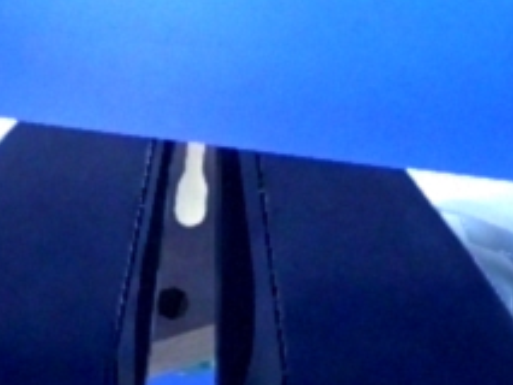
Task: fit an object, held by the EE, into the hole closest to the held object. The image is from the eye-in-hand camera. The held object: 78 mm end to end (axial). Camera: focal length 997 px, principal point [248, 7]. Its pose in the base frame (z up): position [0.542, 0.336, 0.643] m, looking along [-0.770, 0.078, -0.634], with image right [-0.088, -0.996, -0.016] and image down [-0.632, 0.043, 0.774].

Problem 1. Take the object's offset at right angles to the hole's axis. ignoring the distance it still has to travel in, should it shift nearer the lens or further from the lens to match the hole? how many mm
nearer the lens, 7.4 mm
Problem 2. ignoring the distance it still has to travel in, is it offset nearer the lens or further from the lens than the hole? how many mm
further from the lens, 7.4 mm
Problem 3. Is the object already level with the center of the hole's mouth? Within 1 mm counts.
no
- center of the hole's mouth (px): [172, 303]
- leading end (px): [189, 221]
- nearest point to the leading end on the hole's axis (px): [185, 265]
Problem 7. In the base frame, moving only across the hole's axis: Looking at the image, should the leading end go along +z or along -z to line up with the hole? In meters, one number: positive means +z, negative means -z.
0.0076
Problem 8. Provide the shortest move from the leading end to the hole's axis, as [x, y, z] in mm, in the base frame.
[0.0, 0.1, 7.6]
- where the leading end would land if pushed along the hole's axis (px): [175, 261]
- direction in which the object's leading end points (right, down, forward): [-0.09, 0.66, 0.75]
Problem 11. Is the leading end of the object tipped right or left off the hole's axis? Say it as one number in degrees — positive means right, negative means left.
6.7
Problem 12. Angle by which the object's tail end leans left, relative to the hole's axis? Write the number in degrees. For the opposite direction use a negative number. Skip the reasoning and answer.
6.7
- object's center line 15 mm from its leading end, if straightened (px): [204, 176]
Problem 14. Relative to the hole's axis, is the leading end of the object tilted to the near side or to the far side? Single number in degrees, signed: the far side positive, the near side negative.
-0.6
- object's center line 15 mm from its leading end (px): [193, 172]
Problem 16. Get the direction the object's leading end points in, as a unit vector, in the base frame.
[-0.98, 0.17, 0.04]
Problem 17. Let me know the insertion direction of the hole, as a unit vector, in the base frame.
[-0.96, 0.28, 0.00]
